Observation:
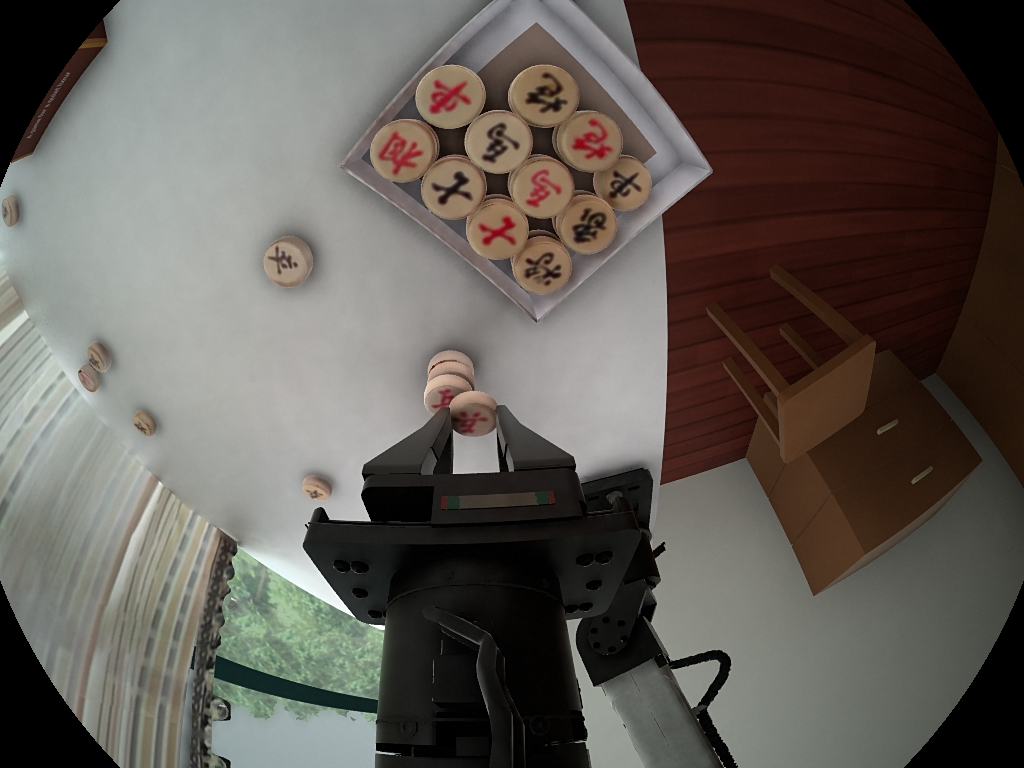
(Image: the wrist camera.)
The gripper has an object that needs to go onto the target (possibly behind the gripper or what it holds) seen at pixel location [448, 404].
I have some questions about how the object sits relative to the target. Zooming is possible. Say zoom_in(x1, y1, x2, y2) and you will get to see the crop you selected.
zoom_in(400, 290, 580, 470)
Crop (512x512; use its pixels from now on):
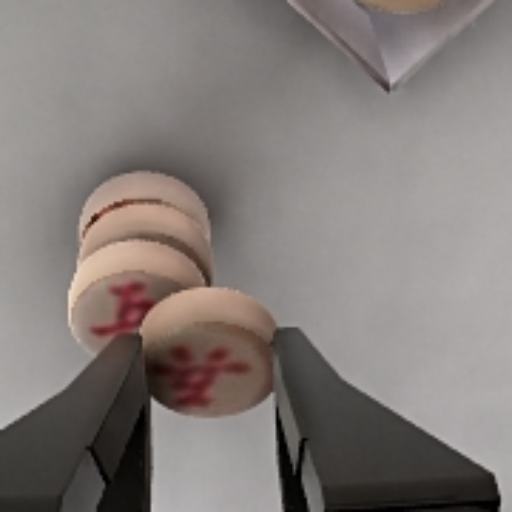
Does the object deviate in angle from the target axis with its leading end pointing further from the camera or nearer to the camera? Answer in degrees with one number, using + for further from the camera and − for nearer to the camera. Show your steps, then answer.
If it were straight, the object would be seen about 43° from end-on
It's seen about 45° from end-on
Its back end leans 45 - 43 = 2° further from the camera, so its leading end points nearer to the camera
Answer: -2
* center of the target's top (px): [137, 324]
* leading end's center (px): [209, 335]
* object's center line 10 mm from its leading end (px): [209, 374]
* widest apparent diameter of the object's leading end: 141 px
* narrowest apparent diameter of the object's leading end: 100 px
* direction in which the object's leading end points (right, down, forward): [-0.08, -0.66, 0.75]
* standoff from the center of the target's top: 2.6 mm
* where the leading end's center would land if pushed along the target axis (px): [209, 325]
